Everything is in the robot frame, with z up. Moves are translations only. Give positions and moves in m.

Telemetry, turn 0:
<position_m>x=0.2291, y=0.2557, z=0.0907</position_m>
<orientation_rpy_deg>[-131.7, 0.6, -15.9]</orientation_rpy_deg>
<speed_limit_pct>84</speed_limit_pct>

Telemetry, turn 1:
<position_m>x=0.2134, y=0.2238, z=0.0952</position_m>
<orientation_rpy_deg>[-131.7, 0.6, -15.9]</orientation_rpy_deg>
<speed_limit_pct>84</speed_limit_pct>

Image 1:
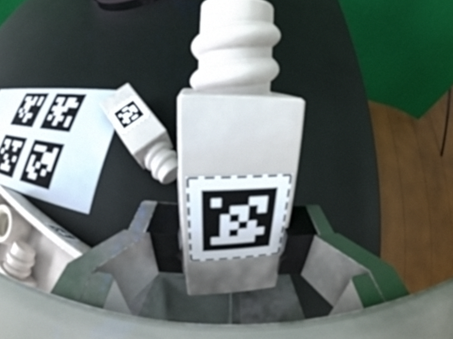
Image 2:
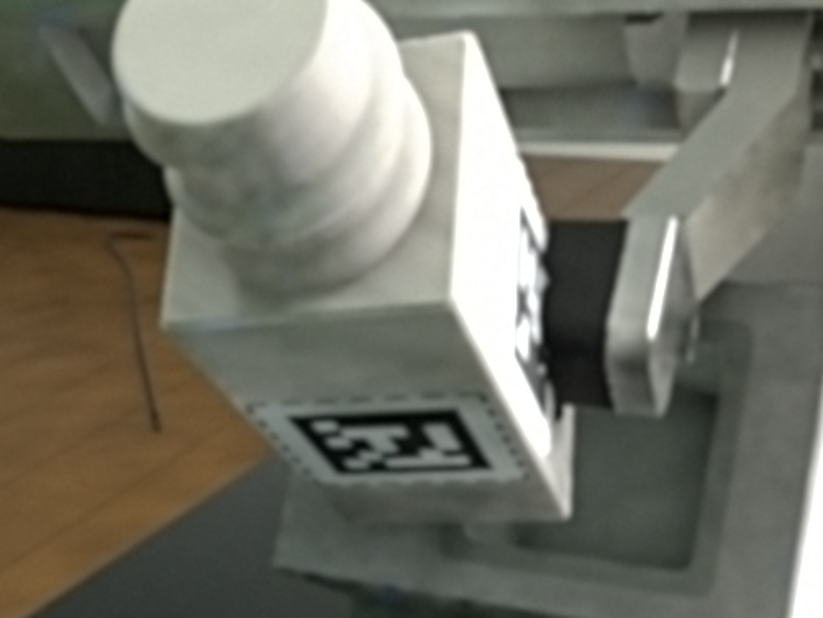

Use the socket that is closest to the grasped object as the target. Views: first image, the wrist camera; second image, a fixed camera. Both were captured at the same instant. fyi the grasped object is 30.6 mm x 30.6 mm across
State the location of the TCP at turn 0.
x=0.2291, y=0.2557, z=0.0907

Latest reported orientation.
[-131.7, 0.6, -15.9]

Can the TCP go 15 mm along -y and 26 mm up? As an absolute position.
x=0.2134, y=0.2088, z=0.1212
